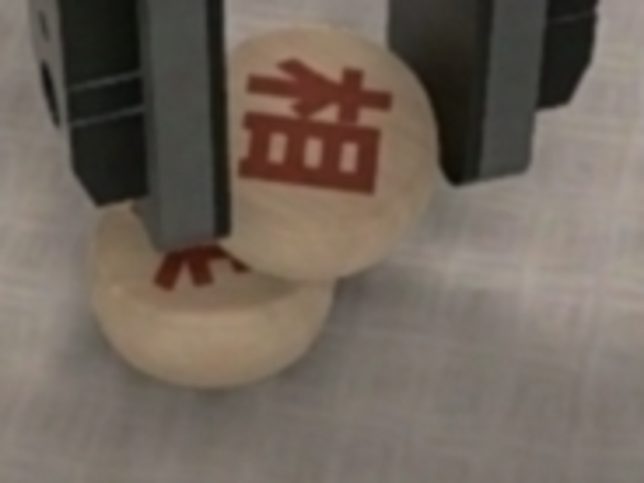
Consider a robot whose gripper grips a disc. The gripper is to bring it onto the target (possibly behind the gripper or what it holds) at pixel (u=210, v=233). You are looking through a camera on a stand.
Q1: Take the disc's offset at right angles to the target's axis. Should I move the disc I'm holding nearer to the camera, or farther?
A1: I should move it nearer.

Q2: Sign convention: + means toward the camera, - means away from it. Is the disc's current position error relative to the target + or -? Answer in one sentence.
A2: The error is -.

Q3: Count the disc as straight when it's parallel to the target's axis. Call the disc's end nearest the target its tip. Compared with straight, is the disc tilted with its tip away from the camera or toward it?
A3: It's tilted with its tip away from the camera.

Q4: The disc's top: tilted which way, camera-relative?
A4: Toward the camera.

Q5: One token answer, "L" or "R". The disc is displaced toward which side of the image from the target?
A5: R

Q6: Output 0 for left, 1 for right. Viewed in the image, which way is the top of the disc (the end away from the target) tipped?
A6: 1
